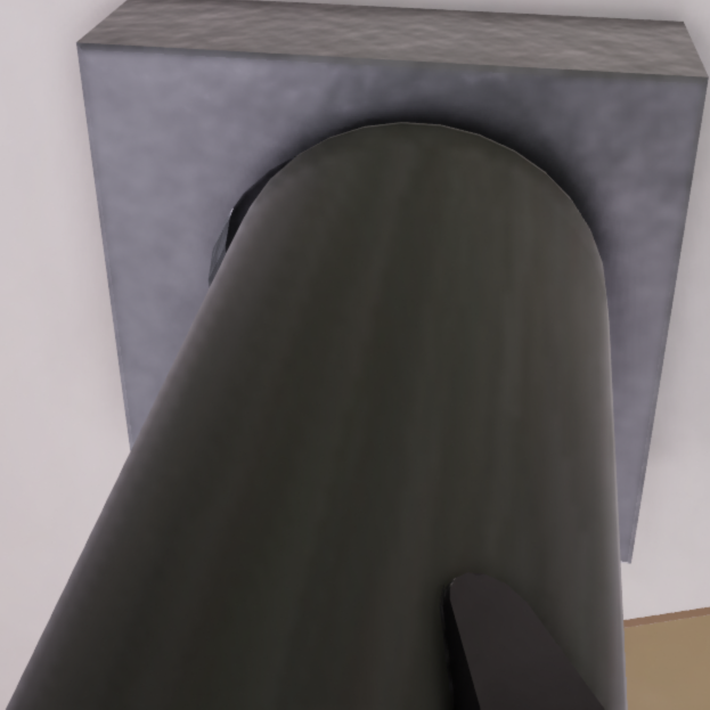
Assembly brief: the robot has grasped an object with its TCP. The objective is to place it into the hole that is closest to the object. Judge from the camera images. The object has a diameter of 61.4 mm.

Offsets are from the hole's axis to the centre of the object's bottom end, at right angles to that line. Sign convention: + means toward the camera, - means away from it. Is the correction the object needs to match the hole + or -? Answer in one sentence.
The correction is -.

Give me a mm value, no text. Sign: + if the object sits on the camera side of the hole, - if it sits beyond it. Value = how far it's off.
7.4

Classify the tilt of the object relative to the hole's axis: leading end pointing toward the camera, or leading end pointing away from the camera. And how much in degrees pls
away, 1°

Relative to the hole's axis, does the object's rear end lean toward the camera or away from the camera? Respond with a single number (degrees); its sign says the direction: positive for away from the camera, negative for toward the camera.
-1

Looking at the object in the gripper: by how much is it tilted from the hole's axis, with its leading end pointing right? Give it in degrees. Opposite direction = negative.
1

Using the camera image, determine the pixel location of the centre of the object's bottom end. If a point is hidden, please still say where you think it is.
(417, 286)

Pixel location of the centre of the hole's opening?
(396, 310)

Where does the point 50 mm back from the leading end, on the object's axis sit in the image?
(371, 513)

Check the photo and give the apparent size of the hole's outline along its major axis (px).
385 px

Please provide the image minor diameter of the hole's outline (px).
317 px

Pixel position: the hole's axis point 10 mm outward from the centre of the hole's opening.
(389, 346)

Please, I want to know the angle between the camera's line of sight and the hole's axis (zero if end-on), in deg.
36°

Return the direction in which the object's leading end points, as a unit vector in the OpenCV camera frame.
[0.13, -0.40, 0.91]

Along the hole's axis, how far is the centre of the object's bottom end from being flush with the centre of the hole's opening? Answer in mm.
2.4 mm

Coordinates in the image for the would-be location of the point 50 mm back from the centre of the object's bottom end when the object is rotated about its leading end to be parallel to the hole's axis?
(377, 518)

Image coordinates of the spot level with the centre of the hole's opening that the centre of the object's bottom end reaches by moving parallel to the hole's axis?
(418, 278)
